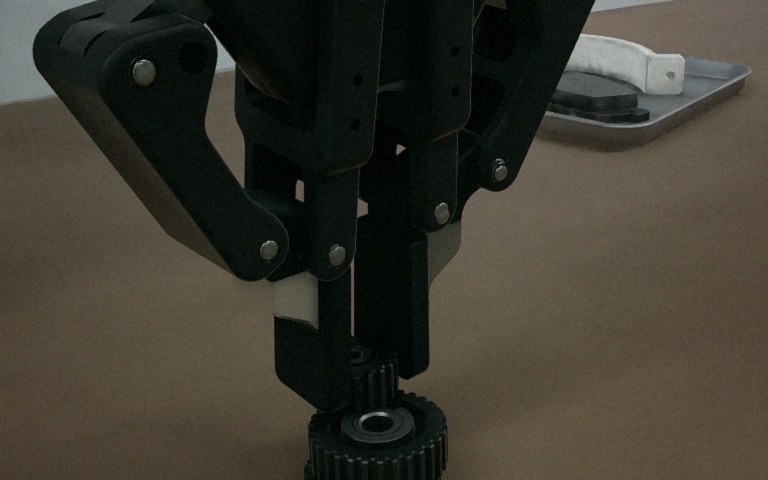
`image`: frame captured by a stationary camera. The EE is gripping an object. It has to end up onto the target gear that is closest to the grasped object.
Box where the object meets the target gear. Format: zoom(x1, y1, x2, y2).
zoom(200, 200, 480, 480)
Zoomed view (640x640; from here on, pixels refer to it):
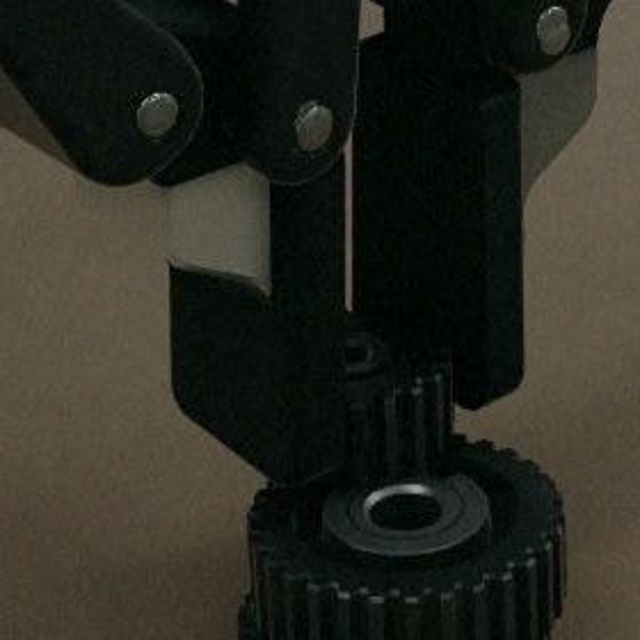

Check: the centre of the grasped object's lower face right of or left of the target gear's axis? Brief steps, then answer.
Bottom at (350, 430), target gear at (404, 507)
Gap along the axis ≈ 0.5 mm
Pushed straight on, it lands at (351, 435)
Its miss has a component of 50.2 px left
Scale that way ≈ 9.53 px/mm
Offset = 50.2 / 9.53 = 5.3 mm
So: Left

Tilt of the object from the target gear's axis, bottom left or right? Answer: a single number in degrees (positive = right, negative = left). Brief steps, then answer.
Bottom at (350, 430)
10 mm back along its center line: (346, 349)
If it were straight, that would be at (346, 348)
The difference has a component of 0.5 px right
At about 9.43 px/mm, that's 0.5 / 9.43 = 0.1 mm
Its upper end leans asin(0.1 / 10) = 1° that way, so its bottom points left
So: -1

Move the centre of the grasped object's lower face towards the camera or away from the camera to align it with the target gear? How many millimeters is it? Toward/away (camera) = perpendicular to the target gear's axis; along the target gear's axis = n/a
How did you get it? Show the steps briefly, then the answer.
Bottom at (350, 430), target gear at (404, 507)
Gap along the axis ≈ 0.5 mm
Pushed straight on, it lands at (351, 435)
Its miss has a component of 74.5 px away from the camera
Scale that way ≈ 4.95 px/mm
Offset = 74.5 / 4.95 = 15.1 mm
So: Towards, 15.1 mm

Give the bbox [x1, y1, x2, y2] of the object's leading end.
[247, 379, 454, 486]

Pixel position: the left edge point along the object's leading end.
(246, 435)

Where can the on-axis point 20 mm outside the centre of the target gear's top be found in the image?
(397, 333)
